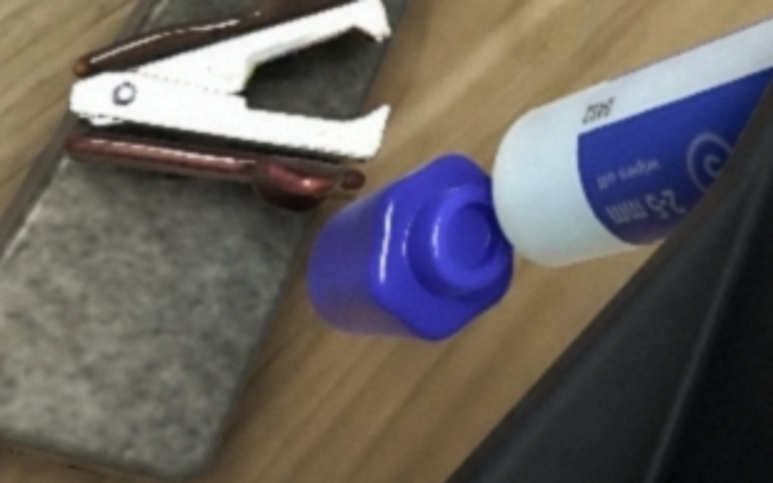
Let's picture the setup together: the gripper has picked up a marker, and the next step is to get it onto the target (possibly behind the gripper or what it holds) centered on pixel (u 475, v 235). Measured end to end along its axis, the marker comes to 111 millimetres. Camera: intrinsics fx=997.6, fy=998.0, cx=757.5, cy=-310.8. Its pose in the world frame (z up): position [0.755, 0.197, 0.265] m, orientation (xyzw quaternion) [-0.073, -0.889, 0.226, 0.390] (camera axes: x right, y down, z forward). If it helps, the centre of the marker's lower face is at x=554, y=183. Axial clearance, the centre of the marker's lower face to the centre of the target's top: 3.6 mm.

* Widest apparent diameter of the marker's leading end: 161 px
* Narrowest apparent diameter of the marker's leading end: 121 px
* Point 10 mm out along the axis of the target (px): x=520, y=222
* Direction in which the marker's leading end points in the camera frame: [-0.71, 0.45, 0.54]
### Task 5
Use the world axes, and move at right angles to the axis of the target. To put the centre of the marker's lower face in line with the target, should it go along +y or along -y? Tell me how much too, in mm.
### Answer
+y, 2.4 mm
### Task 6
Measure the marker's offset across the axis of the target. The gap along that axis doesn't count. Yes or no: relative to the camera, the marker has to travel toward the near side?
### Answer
Yes
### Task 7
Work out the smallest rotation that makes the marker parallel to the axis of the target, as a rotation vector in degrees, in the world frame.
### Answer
[0, 4, 0]
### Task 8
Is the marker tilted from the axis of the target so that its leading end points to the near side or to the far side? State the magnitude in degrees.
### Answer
Near side, 4 degrees
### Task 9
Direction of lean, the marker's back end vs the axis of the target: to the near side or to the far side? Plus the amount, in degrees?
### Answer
Far side, 4 degrees
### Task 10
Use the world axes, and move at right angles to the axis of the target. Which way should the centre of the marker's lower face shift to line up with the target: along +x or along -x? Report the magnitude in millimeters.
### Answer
+x, 9.2 mm
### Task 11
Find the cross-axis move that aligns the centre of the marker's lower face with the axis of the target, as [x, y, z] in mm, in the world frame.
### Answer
[9.2, 2.4, 0.0]
